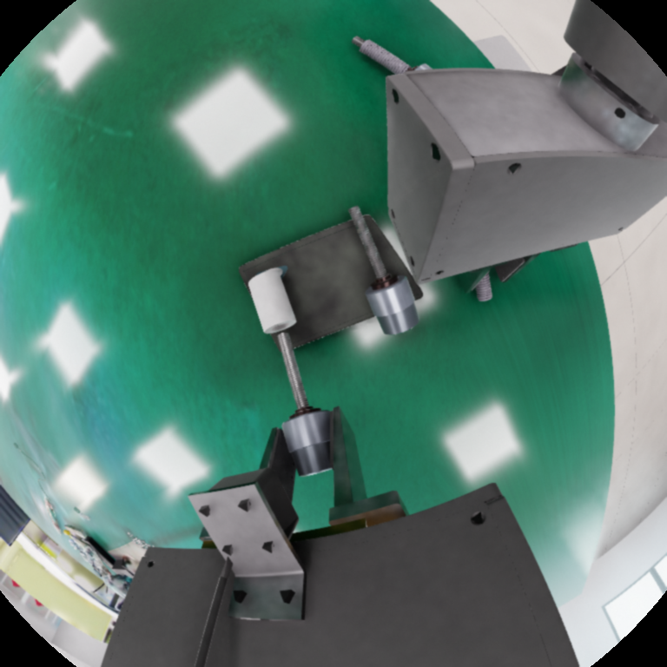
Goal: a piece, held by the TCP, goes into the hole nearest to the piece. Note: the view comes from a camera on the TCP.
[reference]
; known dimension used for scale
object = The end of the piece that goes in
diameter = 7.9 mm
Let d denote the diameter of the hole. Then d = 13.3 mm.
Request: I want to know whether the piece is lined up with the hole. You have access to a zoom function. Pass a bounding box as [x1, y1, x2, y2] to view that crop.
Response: [230, 300, 330, 400]
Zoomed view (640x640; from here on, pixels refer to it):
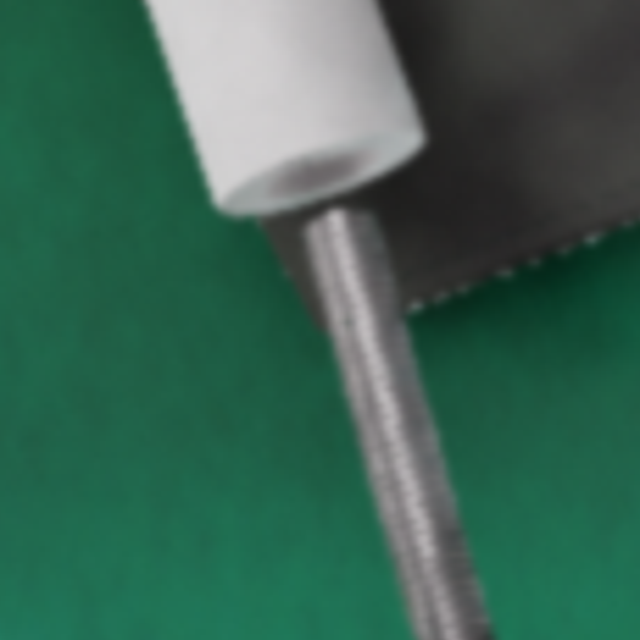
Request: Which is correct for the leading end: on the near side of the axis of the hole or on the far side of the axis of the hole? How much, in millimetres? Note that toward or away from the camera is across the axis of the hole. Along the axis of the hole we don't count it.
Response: Can't tell exactly from this view: probably between 10.0 mm to the near side and 2.0 mm to the far side. I'd look again from closer, or from another side.
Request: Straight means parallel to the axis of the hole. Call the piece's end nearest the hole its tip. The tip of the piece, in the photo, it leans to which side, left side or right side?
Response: right
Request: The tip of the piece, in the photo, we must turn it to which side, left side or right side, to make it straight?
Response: left
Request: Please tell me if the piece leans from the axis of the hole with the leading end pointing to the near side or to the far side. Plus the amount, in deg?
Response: 14.3° to the far side
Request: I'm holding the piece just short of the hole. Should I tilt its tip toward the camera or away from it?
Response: Toward the camera.
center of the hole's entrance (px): (322, 174)
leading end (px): (340, 226)
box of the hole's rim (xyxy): [262, 149, 381, 198]
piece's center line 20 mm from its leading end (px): (386, 396)
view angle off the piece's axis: 64.6°
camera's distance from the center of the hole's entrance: 20.0 cm
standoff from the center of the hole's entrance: 6.1 mm
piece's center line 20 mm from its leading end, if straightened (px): (404, 401)
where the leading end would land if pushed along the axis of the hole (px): (321, 174)
